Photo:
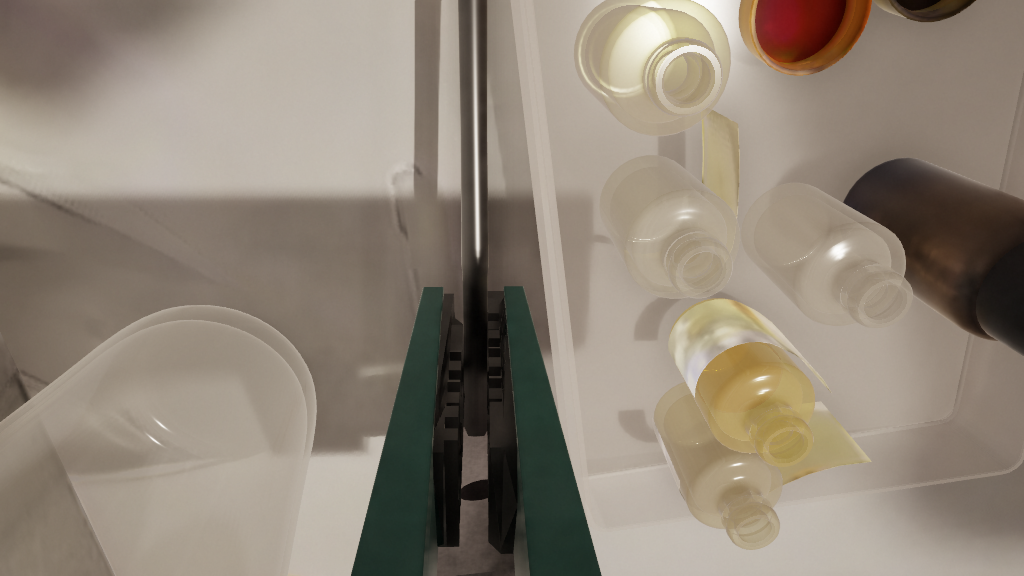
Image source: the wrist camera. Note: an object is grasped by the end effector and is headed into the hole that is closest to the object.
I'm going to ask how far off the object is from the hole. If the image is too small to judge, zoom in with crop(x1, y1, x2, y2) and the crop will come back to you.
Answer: crop(320, 280, 600, 560)
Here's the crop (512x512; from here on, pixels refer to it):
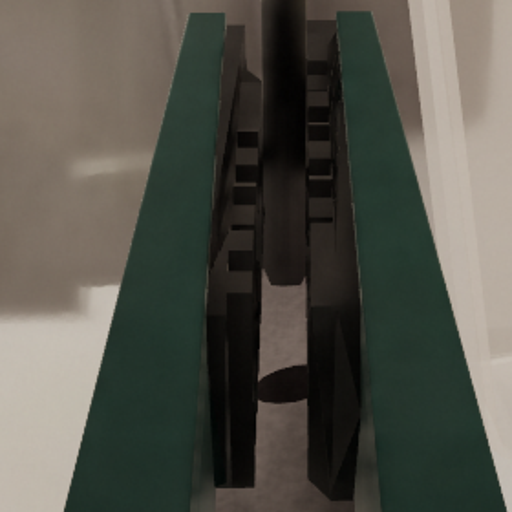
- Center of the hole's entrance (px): [294, 383]
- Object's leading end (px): [286, 284]
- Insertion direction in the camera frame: [0.12, 0.89, 0.44]
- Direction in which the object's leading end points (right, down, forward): [-0.01, 0.96, 0.29]
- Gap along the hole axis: 9.0 mm
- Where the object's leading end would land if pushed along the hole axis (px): [296, 340]

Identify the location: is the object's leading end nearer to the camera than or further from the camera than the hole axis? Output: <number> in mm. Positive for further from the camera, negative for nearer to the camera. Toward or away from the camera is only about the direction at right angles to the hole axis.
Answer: +7.6

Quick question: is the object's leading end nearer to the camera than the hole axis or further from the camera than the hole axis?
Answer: Further

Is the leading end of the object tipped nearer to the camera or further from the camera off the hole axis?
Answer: Nearer

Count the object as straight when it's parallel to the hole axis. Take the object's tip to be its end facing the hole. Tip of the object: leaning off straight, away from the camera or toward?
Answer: Toward
